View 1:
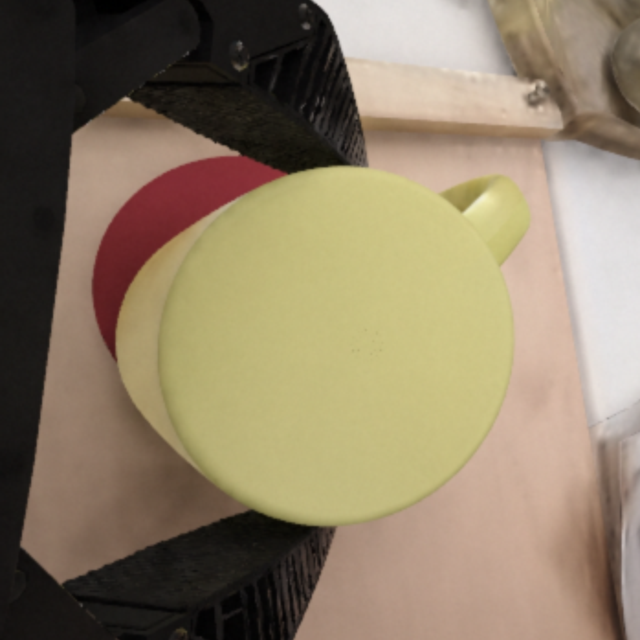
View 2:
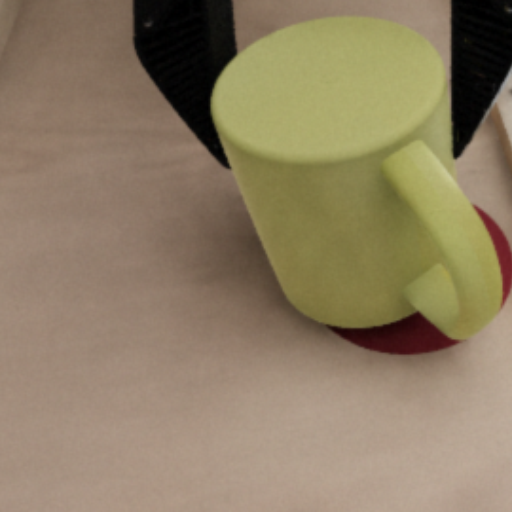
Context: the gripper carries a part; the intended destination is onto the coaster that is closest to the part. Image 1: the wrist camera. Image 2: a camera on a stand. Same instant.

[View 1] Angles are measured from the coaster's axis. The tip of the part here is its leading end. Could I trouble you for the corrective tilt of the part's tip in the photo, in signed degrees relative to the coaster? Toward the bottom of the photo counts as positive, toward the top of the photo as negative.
+6.9°

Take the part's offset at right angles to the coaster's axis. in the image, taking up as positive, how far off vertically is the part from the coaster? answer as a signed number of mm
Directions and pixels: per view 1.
-16.9 mm
